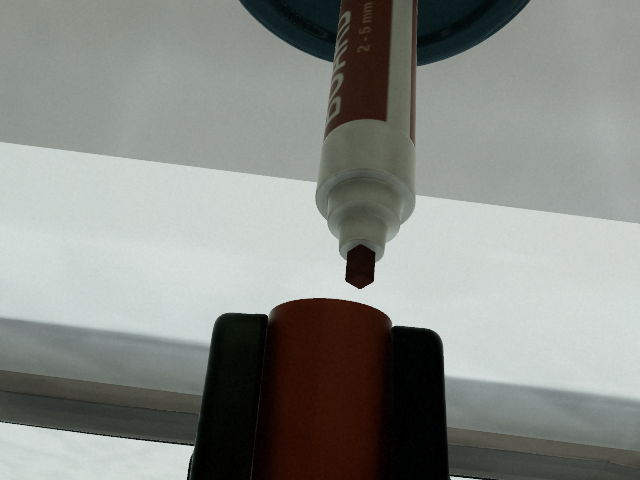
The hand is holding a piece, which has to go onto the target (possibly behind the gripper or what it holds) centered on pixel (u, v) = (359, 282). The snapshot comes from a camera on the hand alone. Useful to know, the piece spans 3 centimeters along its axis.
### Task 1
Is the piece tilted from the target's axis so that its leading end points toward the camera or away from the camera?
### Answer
Toward
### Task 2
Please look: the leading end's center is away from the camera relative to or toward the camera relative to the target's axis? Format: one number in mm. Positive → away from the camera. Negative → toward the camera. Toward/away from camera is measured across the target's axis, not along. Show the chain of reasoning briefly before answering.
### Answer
Leading end at x=330, y=319, target at x=359, y=282
Gap along the axis ≈ 11.8 mm
Pushed straight on, it lands at x=336, y=255
Its miss has a component of 24.7 px toward the camera
Scale that way ≈ 3.69 px/mm
Offset = 24.7 / 3.69 = 6.7 mm
Answer: -6.7
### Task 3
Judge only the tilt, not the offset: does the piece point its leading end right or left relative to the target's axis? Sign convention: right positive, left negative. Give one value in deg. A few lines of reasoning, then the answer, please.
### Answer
Leading end at x=330, y=319
20 mm back along its center line: x=320, y=460
If it were straight, that would be at x=317, y=450
The difference has a component of 3.1 px right
At about 7.56 px/mm, that's 3.1 / 7.56 = 0.4 mm
Its rear end leans asin(0.4 / 20) = 1° that way, so its leading end points left
Answer: -1
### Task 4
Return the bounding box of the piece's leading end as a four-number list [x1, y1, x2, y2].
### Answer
[268, 296, 392, 339]
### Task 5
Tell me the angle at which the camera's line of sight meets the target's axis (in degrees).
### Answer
55 degrees
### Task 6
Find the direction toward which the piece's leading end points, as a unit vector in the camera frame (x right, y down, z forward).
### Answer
[0.07, -0.90, 0.43]
